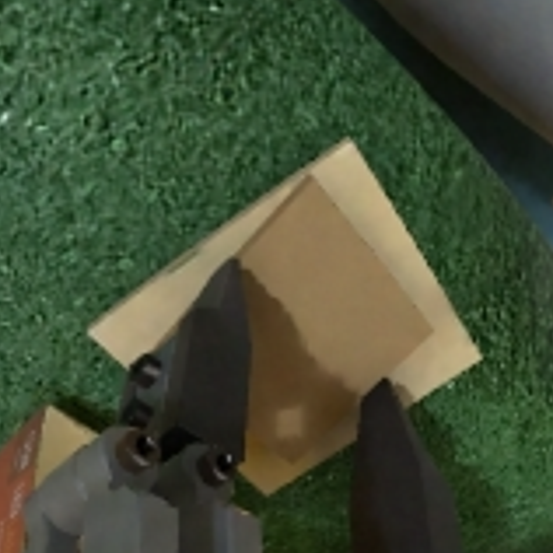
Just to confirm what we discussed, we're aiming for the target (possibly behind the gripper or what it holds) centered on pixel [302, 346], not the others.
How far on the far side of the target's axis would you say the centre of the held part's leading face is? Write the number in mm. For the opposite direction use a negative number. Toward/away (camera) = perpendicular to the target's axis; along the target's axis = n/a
-5.8
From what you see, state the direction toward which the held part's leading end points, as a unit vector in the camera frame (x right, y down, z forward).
[-0.23, -0.51, 0.83]
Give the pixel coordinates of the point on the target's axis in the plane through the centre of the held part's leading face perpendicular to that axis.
x=303, y=349
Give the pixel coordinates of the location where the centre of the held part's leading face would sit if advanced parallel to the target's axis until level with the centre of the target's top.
x=296, y=327
